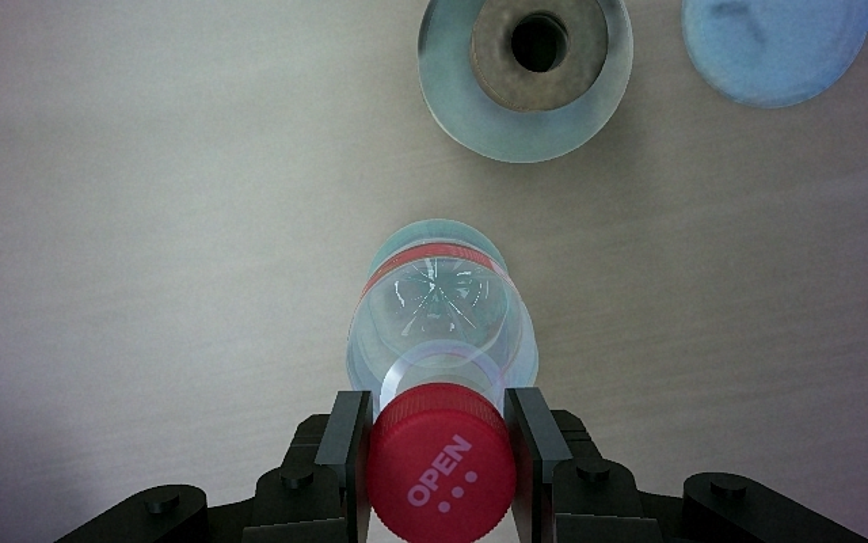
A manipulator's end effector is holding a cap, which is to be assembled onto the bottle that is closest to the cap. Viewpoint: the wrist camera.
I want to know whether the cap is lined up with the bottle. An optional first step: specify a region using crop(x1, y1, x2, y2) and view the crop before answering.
crop(280, 203, 620, 543)
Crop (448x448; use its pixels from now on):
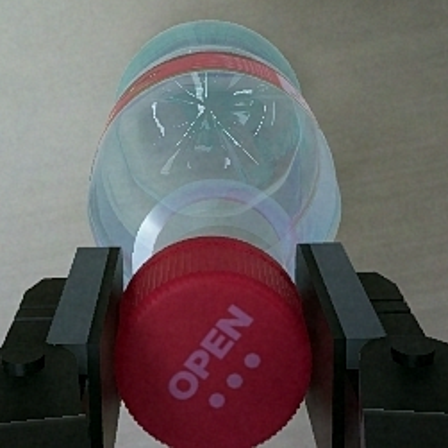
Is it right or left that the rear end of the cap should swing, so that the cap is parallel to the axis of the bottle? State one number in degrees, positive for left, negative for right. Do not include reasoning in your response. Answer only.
1
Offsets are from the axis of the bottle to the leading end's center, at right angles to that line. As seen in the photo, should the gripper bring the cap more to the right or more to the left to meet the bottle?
It should bring it more to the right.
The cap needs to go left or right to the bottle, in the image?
Right
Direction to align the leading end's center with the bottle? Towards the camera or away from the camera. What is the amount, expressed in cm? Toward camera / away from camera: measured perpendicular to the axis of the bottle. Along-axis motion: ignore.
0.24 cm away
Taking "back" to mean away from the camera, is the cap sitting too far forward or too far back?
too far forward
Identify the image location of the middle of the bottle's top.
(217, 262)
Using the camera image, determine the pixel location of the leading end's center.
(210, 324)
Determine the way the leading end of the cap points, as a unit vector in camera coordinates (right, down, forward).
[-0.02, -0.18, 0.98]
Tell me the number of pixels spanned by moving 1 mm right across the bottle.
5.3
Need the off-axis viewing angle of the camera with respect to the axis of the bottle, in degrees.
21
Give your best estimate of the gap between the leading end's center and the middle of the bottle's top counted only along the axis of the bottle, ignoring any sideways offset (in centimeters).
3.24
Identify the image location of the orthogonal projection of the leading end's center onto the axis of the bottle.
(221, 338)
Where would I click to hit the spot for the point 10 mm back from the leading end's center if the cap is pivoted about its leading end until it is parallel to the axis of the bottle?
(211, 354)
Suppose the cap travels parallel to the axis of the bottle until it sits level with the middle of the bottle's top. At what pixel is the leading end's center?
(208, 251)
